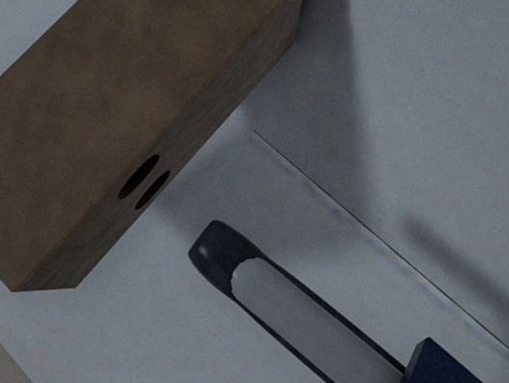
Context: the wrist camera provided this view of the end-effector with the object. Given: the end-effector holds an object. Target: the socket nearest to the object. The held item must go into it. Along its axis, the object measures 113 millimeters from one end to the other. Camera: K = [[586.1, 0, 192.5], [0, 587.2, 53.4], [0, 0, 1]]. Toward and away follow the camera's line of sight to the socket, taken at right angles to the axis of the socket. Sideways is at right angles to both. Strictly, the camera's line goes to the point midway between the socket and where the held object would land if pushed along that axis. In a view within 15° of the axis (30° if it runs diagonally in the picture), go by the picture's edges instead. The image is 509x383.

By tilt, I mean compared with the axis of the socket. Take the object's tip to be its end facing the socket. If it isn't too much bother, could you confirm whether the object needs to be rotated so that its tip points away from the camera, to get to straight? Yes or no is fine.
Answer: Yes
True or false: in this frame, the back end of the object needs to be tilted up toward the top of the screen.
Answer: False
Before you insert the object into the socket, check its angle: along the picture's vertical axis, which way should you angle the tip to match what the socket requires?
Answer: Up
